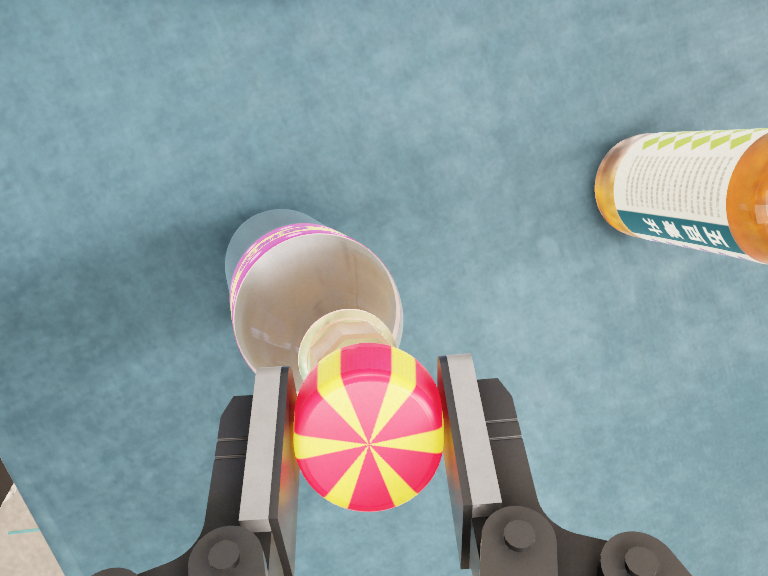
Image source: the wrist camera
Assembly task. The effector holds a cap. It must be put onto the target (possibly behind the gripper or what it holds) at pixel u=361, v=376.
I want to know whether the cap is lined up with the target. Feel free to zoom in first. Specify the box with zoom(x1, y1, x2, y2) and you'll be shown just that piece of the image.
zoom(200, 250, 480, 530)
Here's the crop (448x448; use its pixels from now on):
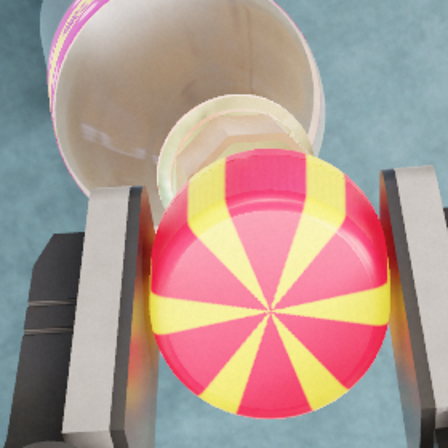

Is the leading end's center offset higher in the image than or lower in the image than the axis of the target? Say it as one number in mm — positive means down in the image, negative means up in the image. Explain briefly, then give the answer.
Leading end at [270, 261], target at [257, 202]
Gap along the axis ≈ 45.8 mm
Pushed straight on, it lands at [213, 172]
Its miss has a component of 32.6 px up in the image
Scale that way ≈ 5.58 px/mm
Offset = 32.6 / 5.58 = 5.8 mm
Final answer: -5.8

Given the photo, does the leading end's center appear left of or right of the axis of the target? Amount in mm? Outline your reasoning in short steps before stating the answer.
Leading end at [270, 261], target at [257, 202]
Gap along the axis ≈ 45.8 mm
Pushed straight on, it lands at [213, 172]
Its miss has a component of 44.1 px left
Scale that way ≈ 5.7 px/mm
Offset = 44.1 / 5.7 = 7.7 mm
Final answer: Left, 7.7 mm

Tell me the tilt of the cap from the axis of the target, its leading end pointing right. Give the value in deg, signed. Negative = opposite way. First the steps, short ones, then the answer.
Leading end at [270, 261]
10 mm back along its center line: [270, 287]
If it were straight, that would be at [286, 287]
The difference has a component of 16.4 px left
At about 7.68 px/mm, that's 16.4 / 7.68 = 2.1 mm
Its back end leans asin(2.1 / 10) = 12° that way, so its leading end points right
Final answer: 12
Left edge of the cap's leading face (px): [153, 262]
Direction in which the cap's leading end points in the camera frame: [-0.02, -0.17, 0.98]
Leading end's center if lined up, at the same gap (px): [325, 297]
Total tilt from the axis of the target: 12 degrees
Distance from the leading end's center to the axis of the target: 9.7 mm
